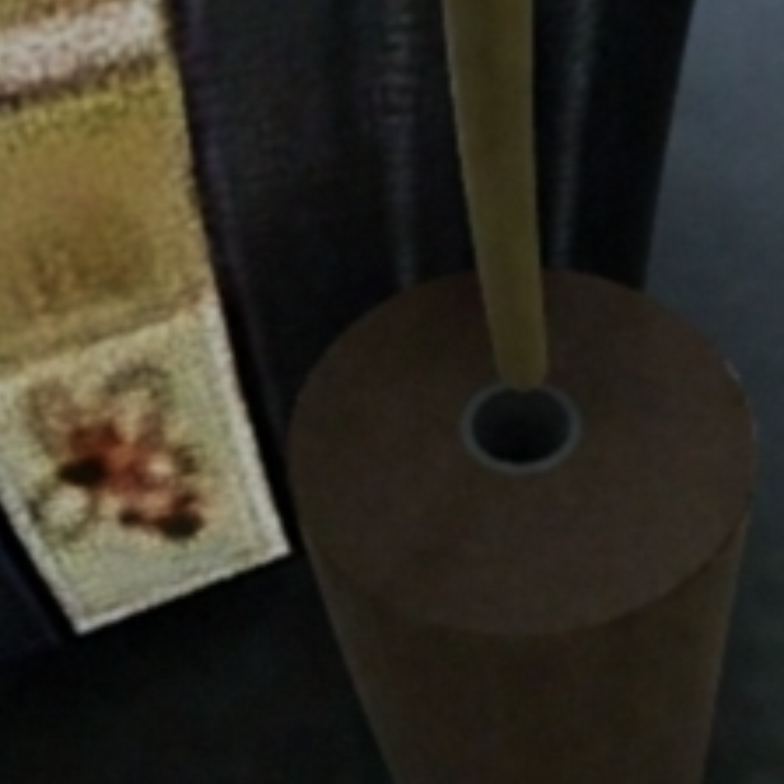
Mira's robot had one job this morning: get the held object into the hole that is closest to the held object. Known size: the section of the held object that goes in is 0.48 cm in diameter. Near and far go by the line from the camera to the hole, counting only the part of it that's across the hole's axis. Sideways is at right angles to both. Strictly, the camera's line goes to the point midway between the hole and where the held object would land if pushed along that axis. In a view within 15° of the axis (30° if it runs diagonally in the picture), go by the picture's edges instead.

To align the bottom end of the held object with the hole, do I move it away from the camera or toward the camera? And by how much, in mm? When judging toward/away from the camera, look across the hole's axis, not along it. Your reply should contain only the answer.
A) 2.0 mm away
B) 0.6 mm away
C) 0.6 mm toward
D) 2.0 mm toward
D
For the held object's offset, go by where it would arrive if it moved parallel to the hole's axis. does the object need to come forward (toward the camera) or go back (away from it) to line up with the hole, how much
forward, 2.0 mm
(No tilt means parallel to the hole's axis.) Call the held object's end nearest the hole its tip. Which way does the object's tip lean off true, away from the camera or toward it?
Away
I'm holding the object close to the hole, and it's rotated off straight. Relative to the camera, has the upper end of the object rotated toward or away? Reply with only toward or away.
toward
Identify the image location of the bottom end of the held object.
x=524, y=376
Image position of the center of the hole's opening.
x=521, y=424
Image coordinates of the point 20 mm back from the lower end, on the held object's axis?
x=497, y=158
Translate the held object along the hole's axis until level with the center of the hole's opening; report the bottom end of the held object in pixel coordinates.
x=525, y=405
